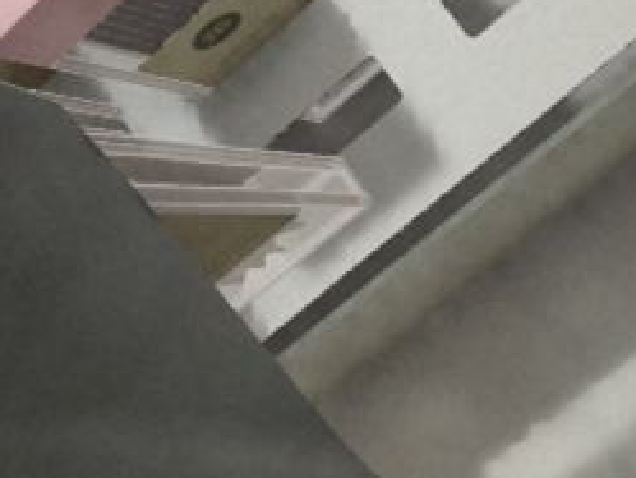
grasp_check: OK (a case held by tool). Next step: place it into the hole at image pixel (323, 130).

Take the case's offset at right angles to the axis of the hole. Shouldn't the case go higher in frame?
Yes

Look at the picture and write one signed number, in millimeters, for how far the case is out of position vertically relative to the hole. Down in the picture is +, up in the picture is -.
+11 mm

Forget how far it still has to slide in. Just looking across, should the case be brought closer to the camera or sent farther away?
farther away

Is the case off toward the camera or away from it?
toward

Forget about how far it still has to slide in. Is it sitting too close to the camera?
Yes
